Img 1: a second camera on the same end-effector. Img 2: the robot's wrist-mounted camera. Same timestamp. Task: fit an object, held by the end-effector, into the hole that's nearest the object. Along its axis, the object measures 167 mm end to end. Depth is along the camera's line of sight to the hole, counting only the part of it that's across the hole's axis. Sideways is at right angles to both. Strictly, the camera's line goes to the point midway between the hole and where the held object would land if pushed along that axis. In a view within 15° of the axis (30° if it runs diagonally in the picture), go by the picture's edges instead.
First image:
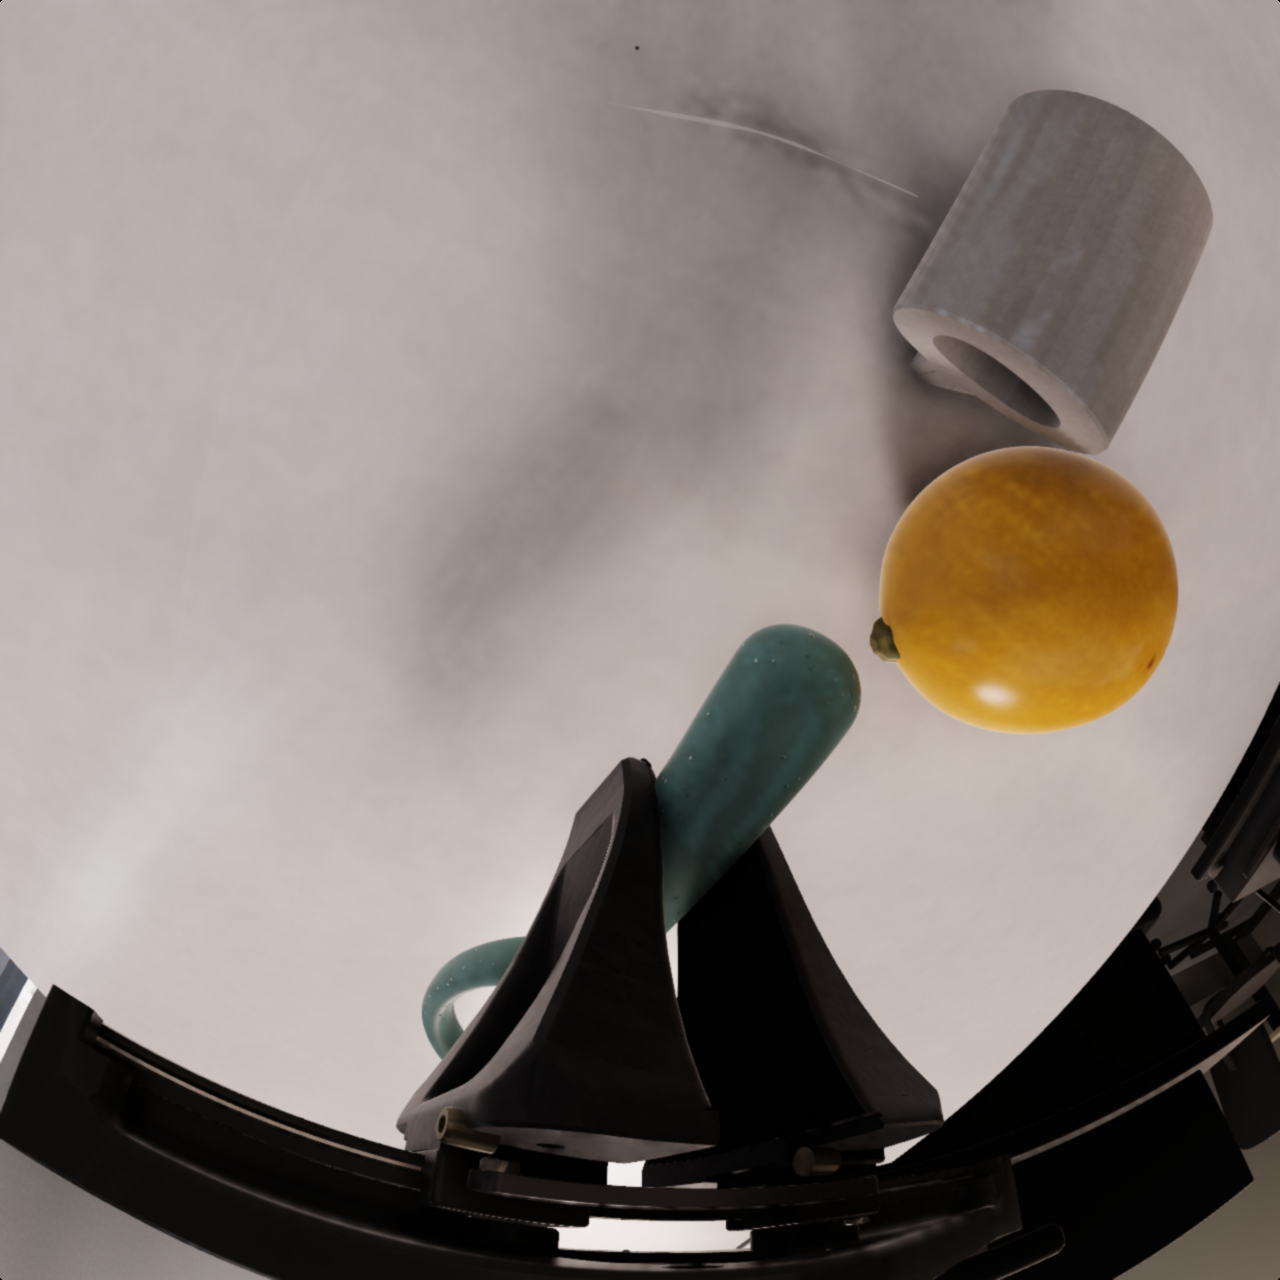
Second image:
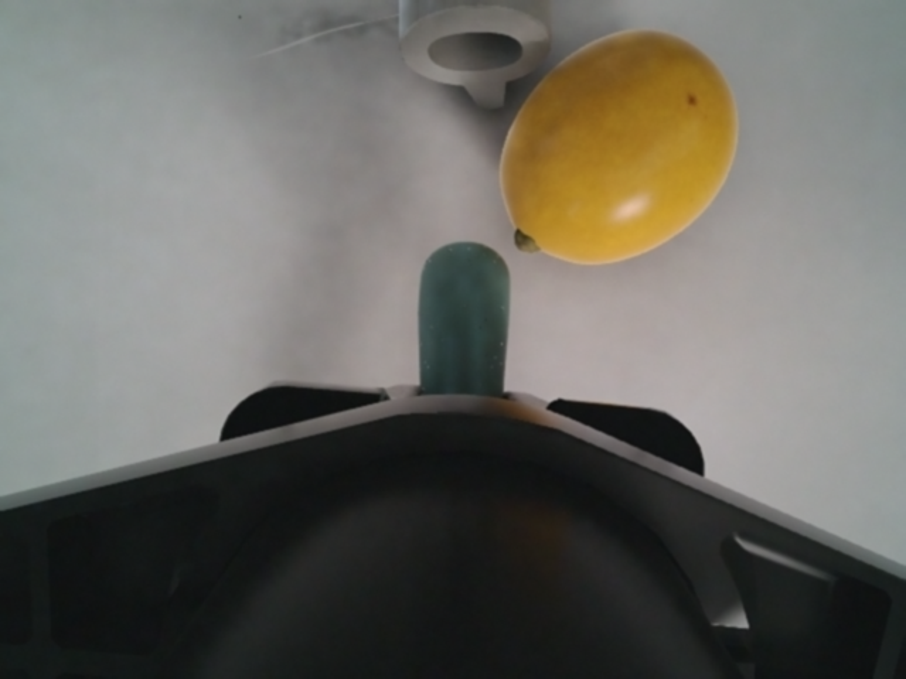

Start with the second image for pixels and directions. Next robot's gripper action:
Tilt the object's back end 4° to the right and 4° away from the viewer, pivoting on its leading end. Shift the object 2.0 mm to the right and 2.4 mm away from the viewer. Then slide it straight in.
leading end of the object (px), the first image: (830, 640)
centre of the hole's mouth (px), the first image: (998, 382)
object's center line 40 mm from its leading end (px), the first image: (698, 810)
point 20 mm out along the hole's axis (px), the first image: (938, 482)
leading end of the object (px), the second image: (468, 242)
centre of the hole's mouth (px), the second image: (475, 52)
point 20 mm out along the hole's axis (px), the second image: (475, 127)
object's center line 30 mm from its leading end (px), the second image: (461, 354)
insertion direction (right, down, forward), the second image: [0.00, -1.00, -0.03]
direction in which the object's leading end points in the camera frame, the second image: [0.06, -1.00, 0.03]
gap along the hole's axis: 51.5 mm
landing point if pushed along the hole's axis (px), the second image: (468, 48)
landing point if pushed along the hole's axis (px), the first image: (998, 376)
